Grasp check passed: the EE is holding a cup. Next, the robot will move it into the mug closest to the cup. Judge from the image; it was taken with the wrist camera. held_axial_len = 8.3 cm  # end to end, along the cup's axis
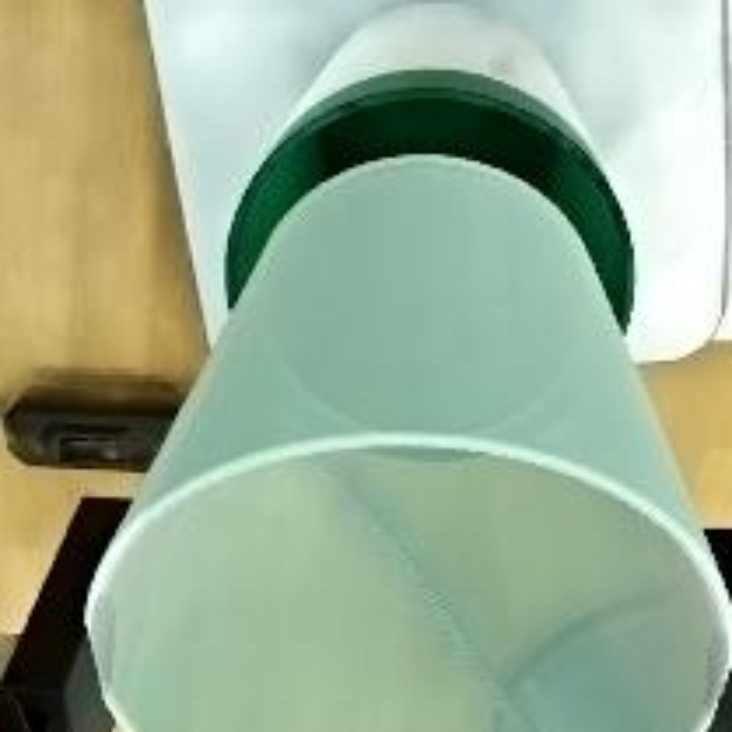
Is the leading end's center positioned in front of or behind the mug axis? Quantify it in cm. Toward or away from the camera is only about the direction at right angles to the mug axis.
in front, 0.10 cm

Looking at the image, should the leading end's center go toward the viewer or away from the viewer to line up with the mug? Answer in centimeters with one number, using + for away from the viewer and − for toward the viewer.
+0.10

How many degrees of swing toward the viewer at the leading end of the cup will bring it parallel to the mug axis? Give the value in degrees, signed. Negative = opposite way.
-6

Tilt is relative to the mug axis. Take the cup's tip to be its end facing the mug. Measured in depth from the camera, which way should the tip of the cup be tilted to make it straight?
Away from the camera
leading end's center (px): [425, 305]
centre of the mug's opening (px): [429, 290]
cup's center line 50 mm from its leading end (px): [416, 502]
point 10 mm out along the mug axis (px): [427, 316]
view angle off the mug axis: 26 degrees
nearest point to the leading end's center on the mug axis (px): [427, 310]
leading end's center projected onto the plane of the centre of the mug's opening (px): [427, 285]
